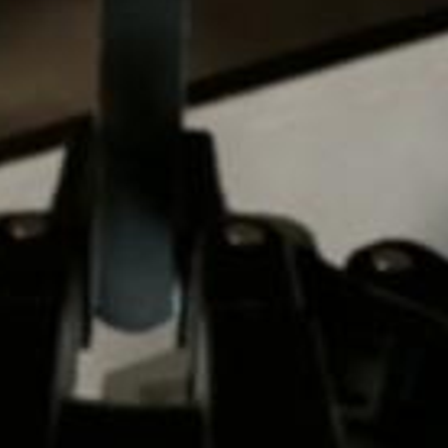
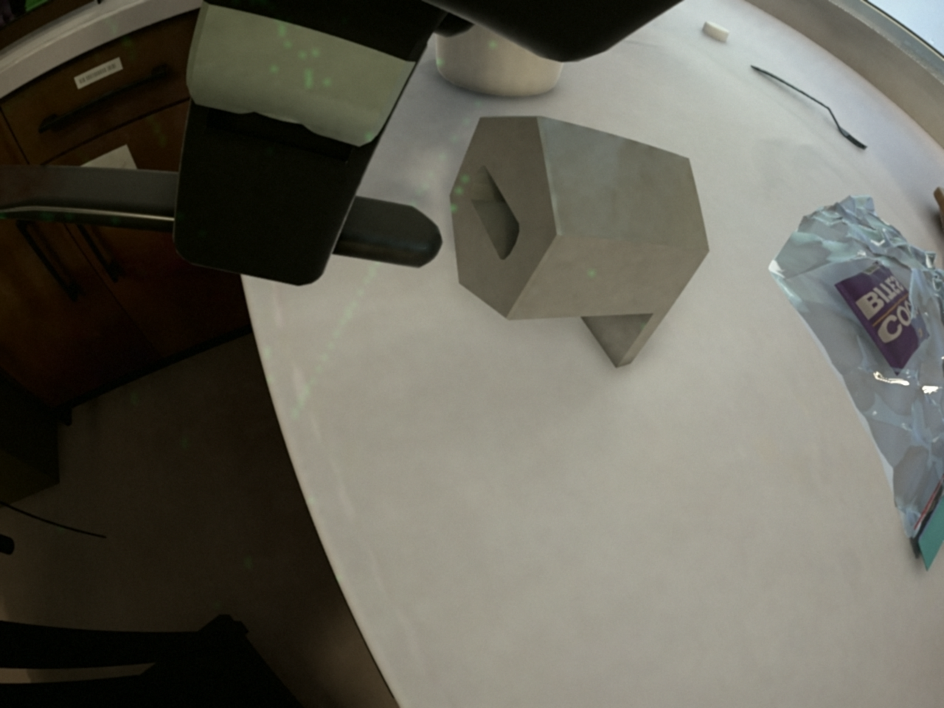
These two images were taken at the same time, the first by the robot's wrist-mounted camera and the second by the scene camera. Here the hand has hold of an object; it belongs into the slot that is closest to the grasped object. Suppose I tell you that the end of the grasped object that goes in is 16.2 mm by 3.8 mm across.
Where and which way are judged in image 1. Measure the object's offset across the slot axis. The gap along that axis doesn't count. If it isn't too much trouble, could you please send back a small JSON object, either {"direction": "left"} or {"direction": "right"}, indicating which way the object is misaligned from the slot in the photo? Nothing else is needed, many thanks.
{"direction": "left"}
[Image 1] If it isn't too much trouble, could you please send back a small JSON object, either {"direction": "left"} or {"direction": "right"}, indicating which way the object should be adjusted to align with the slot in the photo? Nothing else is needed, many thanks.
{"direction": "right"}
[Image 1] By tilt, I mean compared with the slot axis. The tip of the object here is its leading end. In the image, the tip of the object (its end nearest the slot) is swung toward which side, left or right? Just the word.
left
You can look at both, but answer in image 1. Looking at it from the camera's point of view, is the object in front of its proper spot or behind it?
behind
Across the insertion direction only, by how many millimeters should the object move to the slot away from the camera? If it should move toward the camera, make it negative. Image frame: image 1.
-0.7 mm
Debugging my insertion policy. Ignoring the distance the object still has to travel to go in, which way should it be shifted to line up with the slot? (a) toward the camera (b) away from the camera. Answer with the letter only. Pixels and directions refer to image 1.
a
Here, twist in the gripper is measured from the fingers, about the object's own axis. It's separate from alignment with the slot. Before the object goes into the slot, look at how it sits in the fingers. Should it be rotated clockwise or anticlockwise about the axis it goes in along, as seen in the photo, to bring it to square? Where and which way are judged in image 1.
It should be rotated clockwise.
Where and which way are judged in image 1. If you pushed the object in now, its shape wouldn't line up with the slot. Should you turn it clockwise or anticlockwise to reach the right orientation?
Turn it clockwise.
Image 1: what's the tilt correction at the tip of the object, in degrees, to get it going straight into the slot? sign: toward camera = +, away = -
+5°
